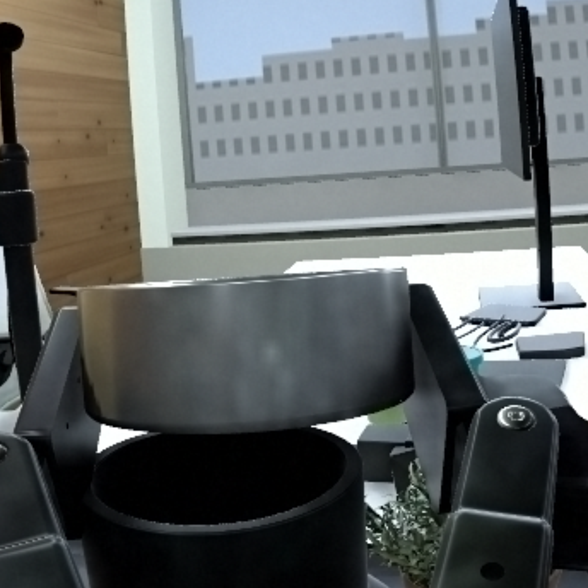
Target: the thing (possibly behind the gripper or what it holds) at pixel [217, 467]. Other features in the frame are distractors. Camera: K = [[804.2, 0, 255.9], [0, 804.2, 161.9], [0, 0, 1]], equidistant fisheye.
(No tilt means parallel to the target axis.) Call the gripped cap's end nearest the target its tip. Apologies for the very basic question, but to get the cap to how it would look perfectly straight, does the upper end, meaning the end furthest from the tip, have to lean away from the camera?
No

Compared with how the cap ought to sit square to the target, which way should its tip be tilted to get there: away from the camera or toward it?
Away from the camera

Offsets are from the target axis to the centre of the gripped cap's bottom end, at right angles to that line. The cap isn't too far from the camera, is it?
Yes, it is.
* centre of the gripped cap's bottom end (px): (250, 405)
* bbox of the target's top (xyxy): [74, 419, 364, 533]
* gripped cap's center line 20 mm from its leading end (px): (242, 290)
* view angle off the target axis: 67.3°
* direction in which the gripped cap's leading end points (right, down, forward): [0.07, 0.99, -0.15]
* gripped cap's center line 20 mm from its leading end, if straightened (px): (241, 292)
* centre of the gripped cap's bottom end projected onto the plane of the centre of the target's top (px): (254, 451)
